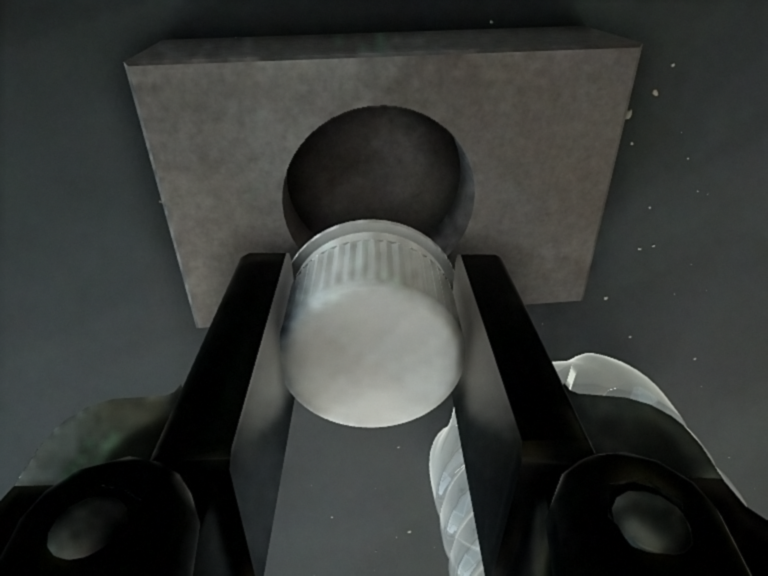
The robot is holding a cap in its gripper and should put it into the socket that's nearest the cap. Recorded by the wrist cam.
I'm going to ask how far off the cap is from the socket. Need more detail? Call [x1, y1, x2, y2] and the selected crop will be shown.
[180, 20, 650, 490]
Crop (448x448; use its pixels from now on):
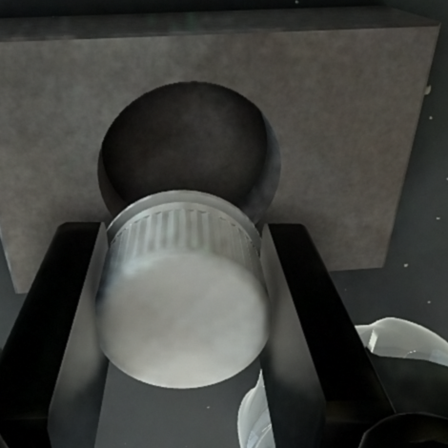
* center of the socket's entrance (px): (190, 175)
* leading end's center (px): (182, 263)
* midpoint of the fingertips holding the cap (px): (182, 271)
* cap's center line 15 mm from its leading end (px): (182, 323)
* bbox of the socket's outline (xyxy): [97, 81, 280, 252]
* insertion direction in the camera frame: [-0.10, -0.55, 0.83]
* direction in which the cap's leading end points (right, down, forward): [-0.02, -0.55, 0.83]
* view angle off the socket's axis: 25°
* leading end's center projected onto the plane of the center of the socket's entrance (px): (180, 253)
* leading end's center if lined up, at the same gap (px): (192, 184)
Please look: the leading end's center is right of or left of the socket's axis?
left
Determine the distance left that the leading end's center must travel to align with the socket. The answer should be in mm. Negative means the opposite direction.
-3.7
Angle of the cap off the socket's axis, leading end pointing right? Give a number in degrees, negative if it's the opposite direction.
4
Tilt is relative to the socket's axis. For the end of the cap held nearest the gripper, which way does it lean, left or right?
left
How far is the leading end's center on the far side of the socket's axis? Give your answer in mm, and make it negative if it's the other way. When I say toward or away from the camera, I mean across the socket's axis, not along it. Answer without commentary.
13.9
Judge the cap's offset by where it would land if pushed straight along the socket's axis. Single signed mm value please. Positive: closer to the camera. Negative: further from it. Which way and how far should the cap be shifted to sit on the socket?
13.9
